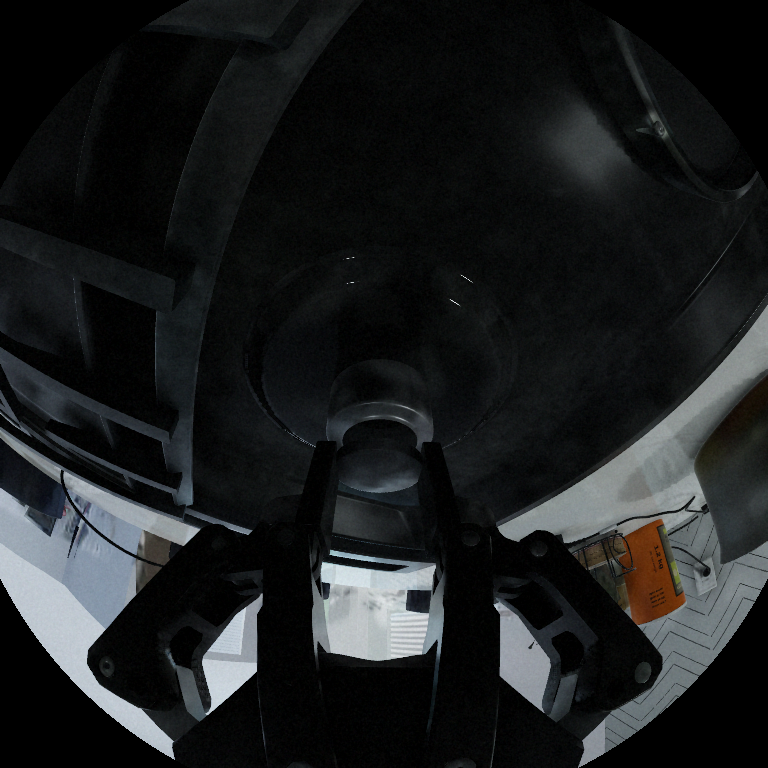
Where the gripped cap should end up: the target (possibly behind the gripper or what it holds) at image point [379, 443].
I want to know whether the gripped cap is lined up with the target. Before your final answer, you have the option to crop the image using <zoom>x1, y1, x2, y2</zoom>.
<zoom>300, 360, 450, 510</zoom>
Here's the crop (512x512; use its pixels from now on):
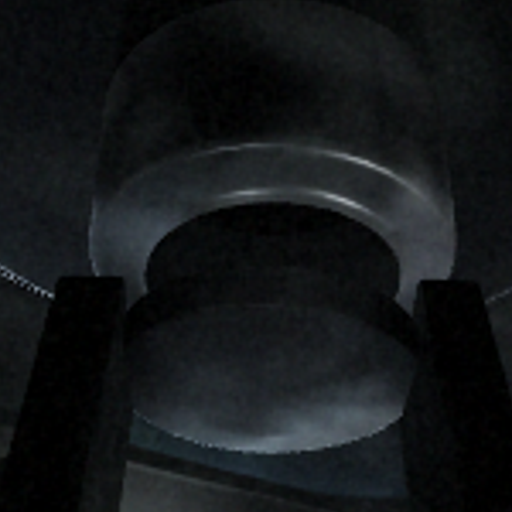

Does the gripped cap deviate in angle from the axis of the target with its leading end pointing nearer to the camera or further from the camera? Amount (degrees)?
Nearer, 1°
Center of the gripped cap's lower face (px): x=268, y=347
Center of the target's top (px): x=271, y=283
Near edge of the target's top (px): x=272, y=196
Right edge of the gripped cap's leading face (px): x=419, y=347
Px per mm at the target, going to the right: 8.4
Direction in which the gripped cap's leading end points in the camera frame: [0.01, -0.70, 0.72]
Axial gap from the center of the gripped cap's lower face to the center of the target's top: 9.1 mm
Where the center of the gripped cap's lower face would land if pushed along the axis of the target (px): x=269, y=282
